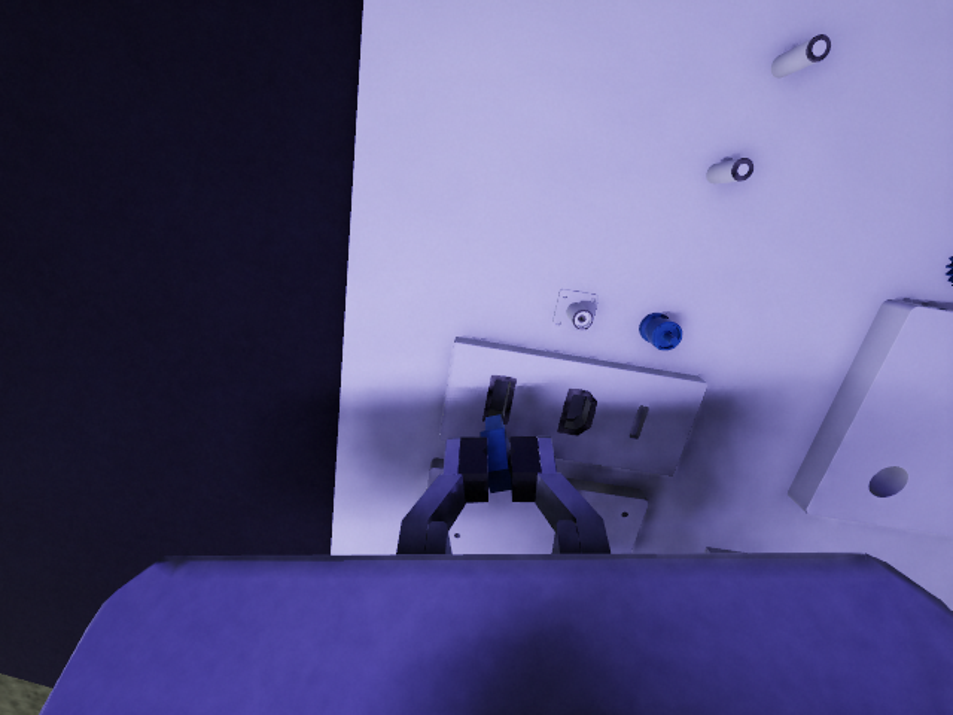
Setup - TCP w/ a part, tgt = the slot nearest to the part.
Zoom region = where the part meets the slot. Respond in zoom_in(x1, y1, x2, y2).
zoom_in(420, 320, 610, 510)
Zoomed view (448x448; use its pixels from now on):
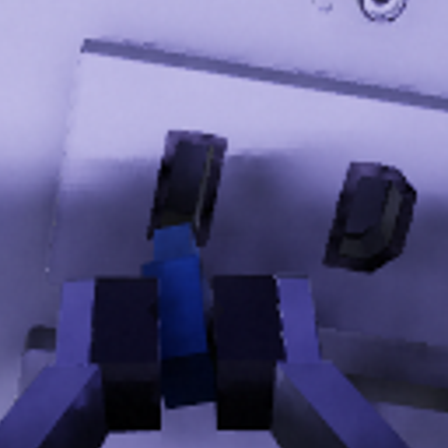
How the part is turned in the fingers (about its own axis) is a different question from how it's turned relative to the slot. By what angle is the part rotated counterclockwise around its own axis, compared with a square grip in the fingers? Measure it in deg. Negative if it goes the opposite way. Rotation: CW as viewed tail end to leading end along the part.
13
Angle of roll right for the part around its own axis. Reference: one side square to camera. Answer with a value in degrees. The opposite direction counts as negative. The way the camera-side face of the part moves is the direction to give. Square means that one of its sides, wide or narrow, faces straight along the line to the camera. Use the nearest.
-13
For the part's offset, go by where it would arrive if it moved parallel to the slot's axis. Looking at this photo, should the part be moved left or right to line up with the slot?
It should be moved right.
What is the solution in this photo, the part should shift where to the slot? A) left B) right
B
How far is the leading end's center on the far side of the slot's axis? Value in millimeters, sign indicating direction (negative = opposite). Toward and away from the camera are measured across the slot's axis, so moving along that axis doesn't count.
4
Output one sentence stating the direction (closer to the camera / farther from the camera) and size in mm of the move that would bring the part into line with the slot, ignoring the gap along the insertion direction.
Move it 4 mm closer to the camera.
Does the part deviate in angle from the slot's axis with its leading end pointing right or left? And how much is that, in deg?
Right, 1°
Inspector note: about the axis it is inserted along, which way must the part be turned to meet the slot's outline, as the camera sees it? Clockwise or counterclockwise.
clockwise
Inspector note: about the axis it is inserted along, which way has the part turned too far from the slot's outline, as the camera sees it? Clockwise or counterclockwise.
counterclockwise
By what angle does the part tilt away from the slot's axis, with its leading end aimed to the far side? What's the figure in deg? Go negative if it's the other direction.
-7
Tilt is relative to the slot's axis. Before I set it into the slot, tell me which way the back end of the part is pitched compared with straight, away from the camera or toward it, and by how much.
Away from the camera by 7°
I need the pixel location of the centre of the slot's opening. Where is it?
(186, 189)
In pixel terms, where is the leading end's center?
(184, 270)
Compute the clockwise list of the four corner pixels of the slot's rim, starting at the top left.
(177, 140), (215, 146), (196, 236), (159, 230)
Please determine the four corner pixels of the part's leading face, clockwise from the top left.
(153, 230), (190, 222), (214, 308), (179, 315)
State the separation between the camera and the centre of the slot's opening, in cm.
19.3 cm
